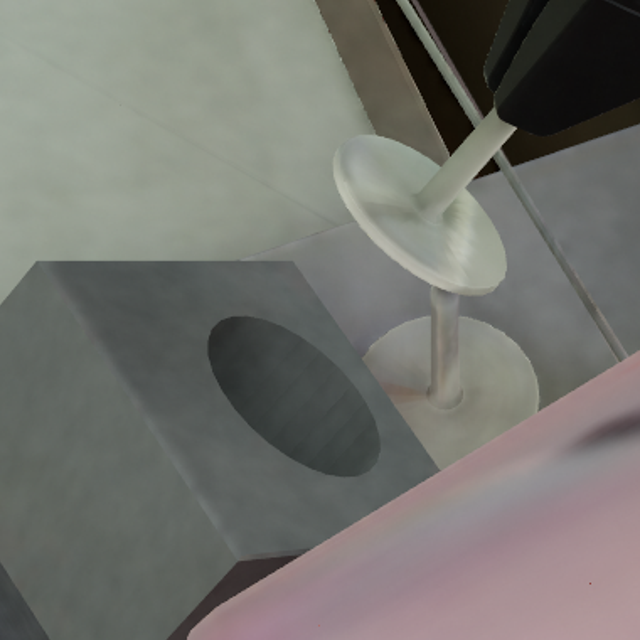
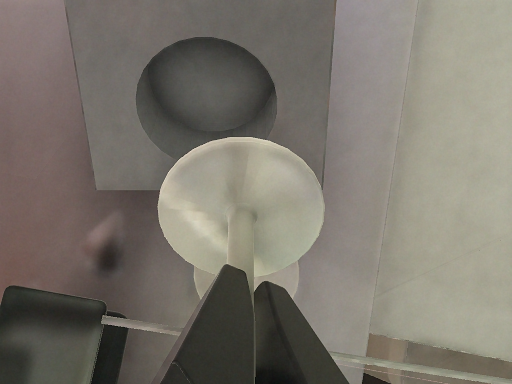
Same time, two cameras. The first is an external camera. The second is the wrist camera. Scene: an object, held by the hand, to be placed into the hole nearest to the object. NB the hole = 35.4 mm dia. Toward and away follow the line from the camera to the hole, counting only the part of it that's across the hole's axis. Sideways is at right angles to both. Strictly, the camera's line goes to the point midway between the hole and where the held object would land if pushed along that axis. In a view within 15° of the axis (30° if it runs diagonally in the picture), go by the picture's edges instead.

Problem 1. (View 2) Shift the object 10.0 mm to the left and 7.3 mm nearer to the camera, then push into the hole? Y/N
Yes. It's already straight, so go ahead.
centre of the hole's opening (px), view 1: [295, 395]
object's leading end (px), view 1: [416, 219]
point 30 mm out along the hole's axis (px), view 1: [401, 276]
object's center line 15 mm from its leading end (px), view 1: [470, 157]
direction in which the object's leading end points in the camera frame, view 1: [-0.60, 0.65, 0.46]
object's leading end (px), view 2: [241, 209]
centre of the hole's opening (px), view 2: [206, 106]
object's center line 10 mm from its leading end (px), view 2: [240, 237]
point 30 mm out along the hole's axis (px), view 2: [197, 166]
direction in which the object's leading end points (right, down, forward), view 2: [-0.01, -0.54, 0.84]
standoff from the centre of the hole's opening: 33.9 mm
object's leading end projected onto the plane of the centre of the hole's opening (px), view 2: [243, 135]
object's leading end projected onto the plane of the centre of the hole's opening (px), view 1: [297, 353]
